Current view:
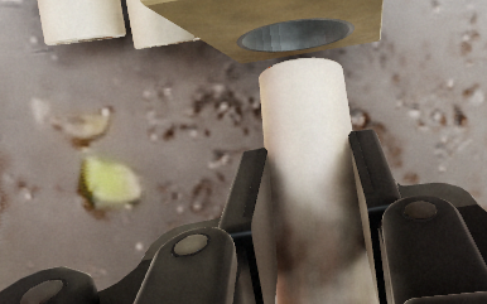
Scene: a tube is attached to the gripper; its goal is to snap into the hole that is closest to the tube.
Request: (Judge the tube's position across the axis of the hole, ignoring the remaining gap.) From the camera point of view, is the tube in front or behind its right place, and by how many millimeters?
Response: Behind, 13.6 mm

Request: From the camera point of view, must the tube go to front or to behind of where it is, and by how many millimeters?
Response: To front, 13.6 mm

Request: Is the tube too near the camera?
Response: No

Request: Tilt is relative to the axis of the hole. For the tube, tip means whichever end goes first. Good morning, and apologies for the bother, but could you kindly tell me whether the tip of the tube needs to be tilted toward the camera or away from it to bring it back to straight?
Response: Toward
